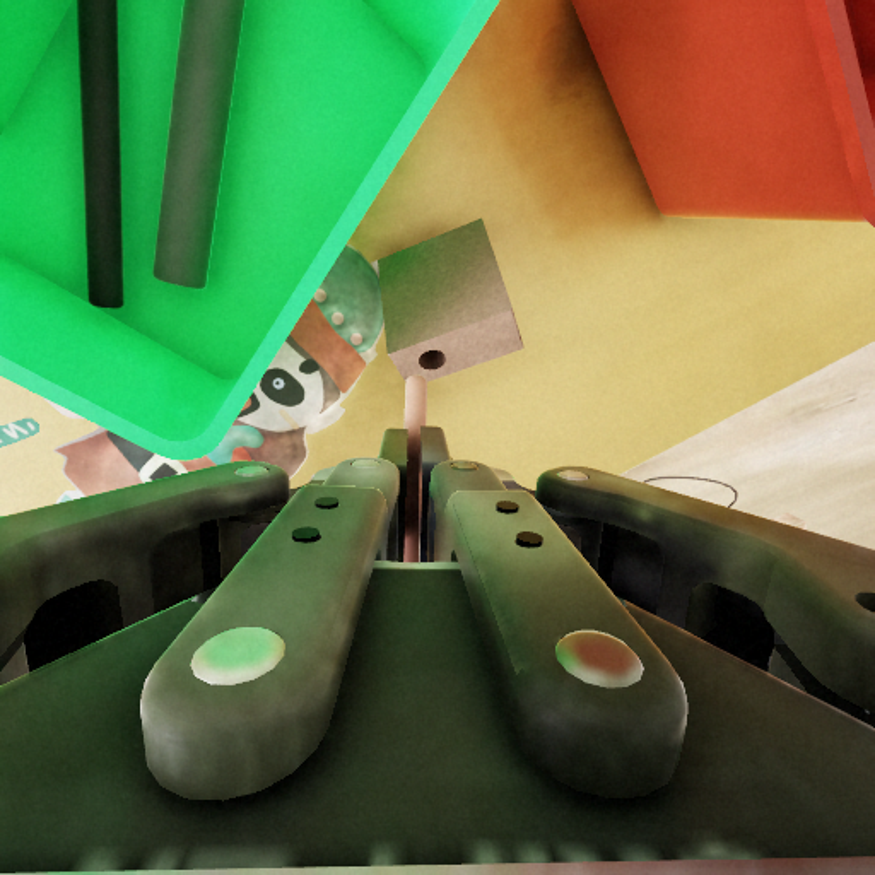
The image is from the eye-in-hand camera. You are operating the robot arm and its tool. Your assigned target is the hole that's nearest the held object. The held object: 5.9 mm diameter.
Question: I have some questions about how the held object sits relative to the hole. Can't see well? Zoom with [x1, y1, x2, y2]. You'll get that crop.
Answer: [300, 330, 480, 510]
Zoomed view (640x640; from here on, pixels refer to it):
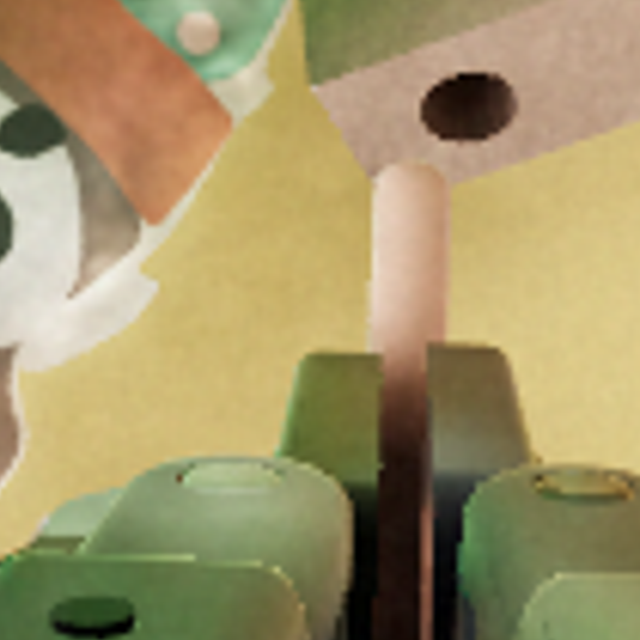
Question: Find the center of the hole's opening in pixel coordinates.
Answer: (469, 108)
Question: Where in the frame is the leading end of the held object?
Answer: (414, 170)
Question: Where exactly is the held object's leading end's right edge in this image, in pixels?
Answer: (451, 169)
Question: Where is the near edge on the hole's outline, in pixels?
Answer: (464, 72)
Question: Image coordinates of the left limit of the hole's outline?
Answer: (420, 116)
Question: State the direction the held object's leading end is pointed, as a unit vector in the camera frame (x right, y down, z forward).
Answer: [0.01, -0.91, 0.41]
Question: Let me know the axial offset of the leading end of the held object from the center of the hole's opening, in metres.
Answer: 0.0060 m
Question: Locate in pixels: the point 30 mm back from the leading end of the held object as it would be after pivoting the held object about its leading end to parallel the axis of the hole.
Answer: (460, 490)
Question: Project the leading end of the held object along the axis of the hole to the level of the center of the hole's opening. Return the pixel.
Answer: (406, 115)
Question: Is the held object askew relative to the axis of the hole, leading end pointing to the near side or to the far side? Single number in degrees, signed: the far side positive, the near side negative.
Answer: -11.9
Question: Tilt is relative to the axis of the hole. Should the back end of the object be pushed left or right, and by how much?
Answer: Right, 9.2°
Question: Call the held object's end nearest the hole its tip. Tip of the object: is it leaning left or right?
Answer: Right.
